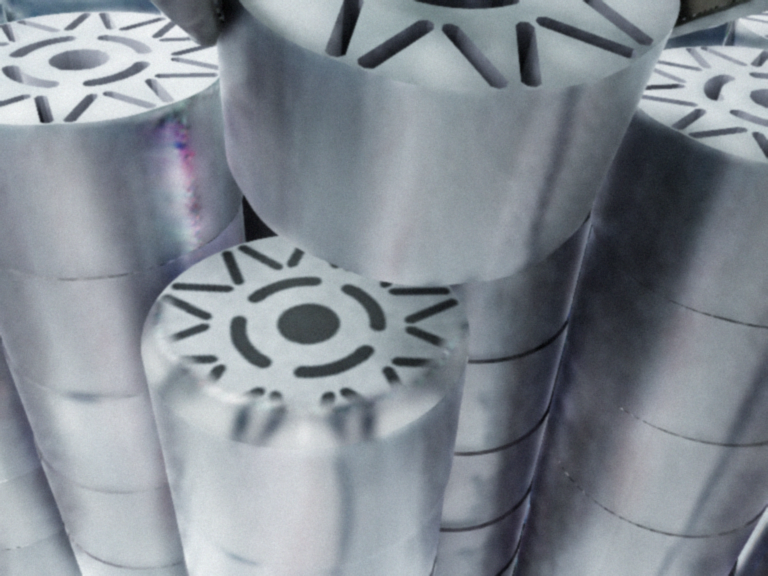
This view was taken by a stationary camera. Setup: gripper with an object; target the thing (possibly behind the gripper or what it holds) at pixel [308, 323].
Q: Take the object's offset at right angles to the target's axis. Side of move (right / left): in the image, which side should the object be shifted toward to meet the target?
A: Left

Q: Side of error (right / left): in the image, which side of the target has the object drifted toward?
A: Right

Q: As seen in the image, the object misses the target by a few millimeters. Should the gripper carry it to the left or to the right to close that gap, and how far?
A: To the left, 21.9 mm

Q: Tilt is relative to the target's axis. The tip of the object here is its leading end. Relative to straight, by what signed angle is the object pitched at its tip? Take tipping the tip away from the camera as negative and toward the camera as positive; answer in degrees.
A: -14.0°

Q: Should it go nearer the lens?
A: Yes

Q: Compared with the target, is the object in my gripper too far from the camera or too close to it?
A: It's too far from the camera.

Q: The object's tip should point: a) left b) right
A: b
